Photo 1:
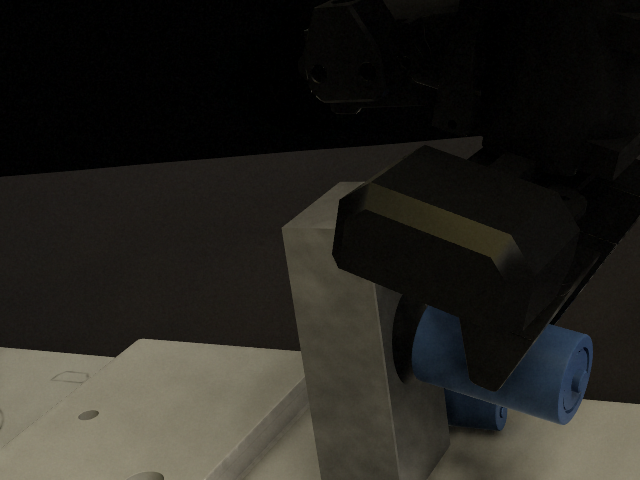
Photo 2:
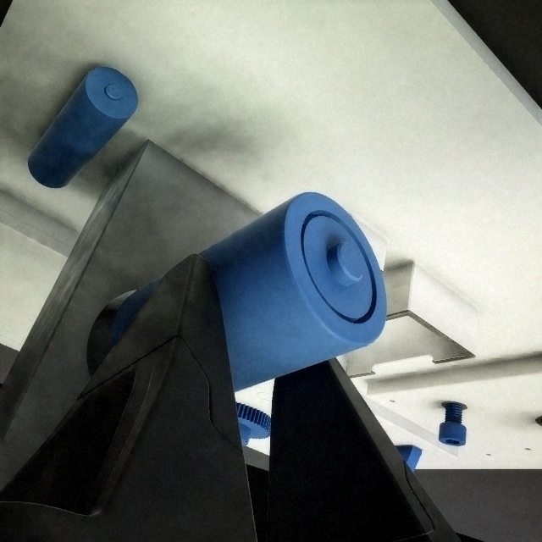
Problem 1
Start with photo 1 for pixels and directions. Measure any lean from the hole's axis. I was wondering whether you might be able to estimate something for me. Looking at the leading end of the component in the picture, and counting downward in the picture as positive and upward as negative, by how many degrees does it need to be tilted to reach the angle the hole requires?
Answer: +12°
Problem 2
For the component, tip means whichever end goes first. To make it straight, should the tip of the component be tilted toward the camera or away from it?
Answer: The tip should be tilted 2° toward the camera.
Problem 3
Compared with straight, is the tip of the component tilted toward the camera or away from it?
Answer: The tip is tilted 2° away from the camera.
